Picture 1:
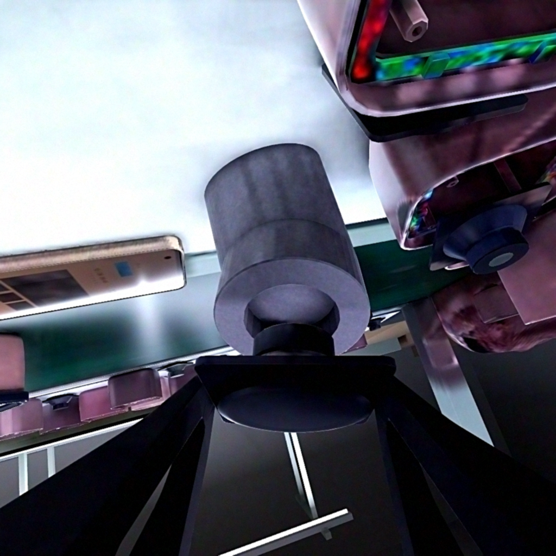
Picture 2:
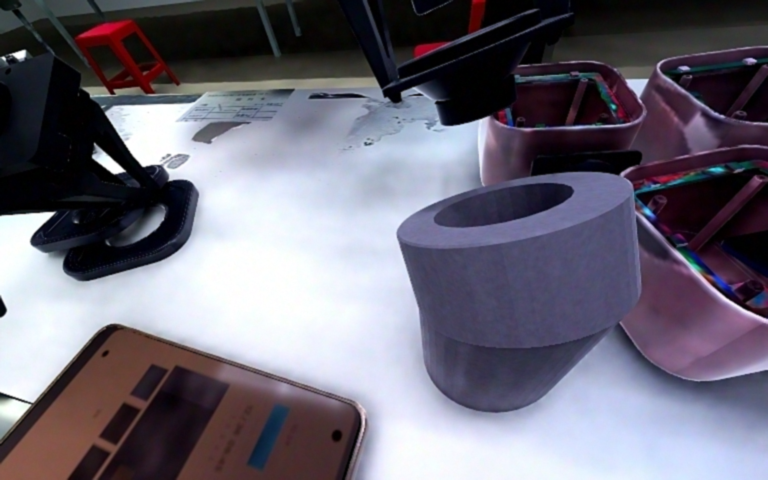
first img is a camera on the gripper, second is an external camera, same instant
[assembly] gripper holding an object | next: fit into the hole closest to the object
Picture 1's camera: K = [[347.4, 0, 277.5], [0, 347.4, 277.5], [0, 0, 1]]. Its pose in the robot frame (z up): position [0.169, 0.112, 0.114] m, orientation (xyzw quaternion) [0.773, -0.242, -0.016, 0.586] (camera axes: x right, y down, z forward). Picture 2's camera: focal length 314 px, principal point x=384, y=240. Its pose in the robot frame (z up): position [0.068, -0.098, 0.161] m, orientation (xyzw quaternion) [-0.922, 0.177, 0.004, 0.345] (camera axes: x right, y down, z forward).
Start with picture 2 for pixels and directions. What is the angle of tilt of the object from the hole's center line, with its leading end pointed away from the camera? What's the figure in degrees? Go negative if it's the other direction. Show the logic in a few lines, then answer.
Leading end at x=477, y=112
20 mm back along its center line: x=464, y=52
If it were straight, that would be at x=465, y=53
The difference has a component of 2.3 px towards the camera
At about 0.56 px/mm, that's 2.3 / 0.56 = 4.1 mm
Its back end leans asin(4.1 / 20) = 12° that way, so its leading end points away from the camera
Final answer: +12

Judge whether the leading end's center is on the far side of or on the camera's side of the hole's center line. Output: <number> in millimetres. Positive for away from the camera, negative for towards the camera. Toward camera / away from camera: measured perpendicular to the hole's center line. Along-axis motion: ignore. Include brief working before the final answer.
Picture 2: leading end at x=477, y=112, hole at x=497, y=203
Picture 1: leading end at x=293, y=342, hole at x=291, y=320
Let g be the gap along the axis, d the offset away from picture 2's camera, and s the offset to the right in picture 2
s ≈ -0.5 mm
In picture 2 it looks 34.4 mm out along the axis: 0.97 g + 0.25 d = 34.4
In picture 1 it looks 7.6 mm out along the axis: 0.73 g - 0.68 d + 0.03 s = 7.6
Solving: g = 30.0 mm, d = 21.0 mm
Final answer: +21.0

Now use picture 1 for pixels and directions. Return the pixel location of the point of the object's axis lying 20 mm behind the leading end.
x=294, y=400

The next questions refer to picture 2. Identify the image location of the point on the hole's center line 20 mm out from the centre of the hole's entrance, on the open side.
x=485, y=143

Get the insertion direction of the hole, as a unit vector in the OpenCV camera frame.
[0.29, 0.92, 0.27]

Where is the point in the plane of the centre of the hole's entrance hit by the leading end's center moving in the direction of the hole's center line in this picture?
x=493, y=190

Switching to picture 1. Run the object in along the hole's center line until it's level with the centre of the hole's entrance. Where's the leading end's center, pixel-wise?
x=291, y=285
